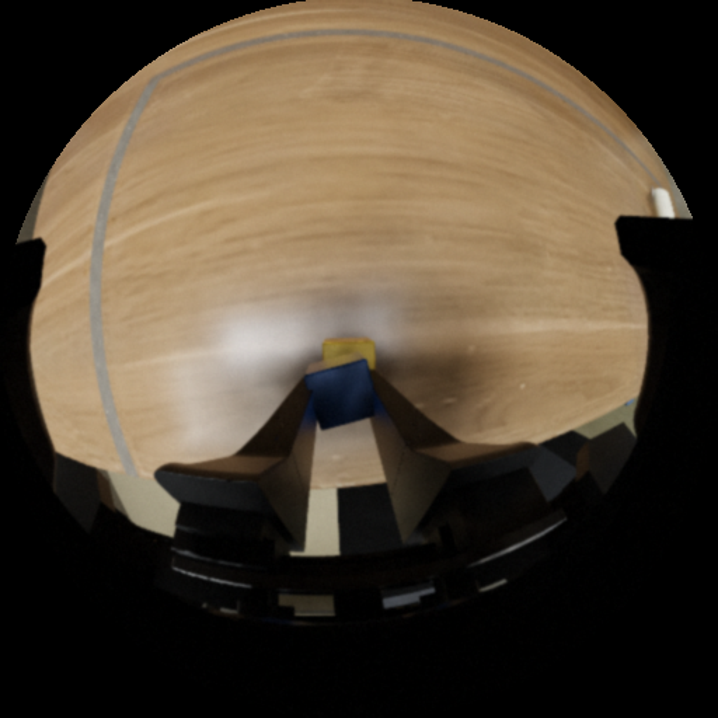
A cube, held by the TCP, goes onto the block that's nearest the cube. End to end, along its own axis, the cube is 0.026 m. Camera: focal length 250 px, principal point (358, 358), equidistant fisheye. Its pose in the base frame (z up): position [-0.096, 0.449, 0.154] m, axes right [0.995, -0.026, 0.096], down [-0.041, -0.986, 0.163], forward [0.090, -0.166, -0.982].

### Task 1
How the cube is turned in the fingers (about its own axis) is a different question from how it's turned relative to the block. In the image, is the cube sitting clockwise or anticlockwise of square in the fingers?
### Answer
anticlockwise

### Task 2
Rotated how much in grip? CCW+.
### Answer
+13°

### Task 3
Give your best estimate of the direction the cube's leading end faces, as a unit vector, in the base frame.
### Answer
[-0.01, -0.01, -1.00]

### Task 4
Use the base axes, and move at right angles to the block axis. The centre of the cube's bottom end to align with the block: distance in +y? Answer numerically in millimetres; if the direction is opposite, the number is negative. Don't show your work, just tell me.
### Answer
5

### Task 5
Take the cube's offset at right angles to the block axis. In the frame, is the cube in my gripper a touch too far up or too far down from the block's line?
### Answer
down

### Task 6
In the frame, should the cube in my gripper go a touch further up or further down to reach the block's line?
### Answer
up

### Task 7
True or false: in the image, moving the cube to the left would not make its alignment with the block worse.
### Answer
False

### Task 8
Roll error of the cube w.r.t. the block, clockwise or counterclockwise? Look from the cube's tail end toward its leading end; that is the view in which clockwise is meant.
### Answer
Counterclockwise

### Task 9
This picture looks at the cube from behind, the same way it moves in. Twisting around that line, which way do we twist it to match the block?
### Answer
Clockwise.

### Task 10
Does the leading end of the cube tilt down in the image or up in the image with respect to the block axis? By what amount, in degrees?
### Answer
1° down

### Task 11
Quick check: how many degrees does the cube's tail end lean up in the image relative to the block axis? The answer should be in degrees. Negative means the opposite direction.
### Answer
1

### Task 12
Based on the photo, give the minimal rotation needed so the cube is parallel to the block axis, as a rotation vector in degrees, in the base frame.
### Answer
[1, 0, 0]

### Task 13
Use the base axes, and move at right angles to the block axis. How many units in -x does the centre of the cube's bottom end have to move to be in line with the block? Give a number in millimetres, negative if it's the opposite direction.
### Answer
-5

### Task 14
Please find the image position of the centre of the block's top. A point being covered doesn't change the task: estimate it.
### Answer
(349, 368)

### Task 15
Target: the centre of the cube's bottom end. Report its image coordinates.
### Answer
(340, 380)

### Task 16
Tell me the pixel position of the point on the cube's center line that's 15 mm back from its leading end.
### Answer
(341, 389)

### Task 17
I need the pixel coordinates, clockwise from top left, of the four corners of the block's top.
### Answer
(321, 342), (375, 340), (376, 392), (324, 394)

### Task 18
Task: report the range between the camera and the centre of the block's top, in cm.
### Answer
12.9 cm

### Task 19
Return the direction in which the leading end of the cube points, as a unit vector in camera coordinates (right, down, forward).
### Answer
[-0.10, -0.15, 0.98]

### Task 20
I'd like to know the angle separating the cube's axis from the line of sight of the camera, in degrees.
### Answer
14

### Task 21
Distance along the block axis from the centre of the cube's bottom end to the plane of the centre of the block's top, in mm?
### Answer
Unclear when looking along the axis: probably 0 to 14 mm. A look from the side would settle it.

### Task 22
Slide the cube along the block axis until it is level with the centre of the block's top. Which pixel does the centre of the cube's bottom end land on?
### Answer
(340, 377)

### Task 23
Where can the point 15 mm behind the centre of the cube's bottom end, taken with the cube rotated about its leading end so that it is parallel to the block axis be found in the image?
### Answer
(341, 389)
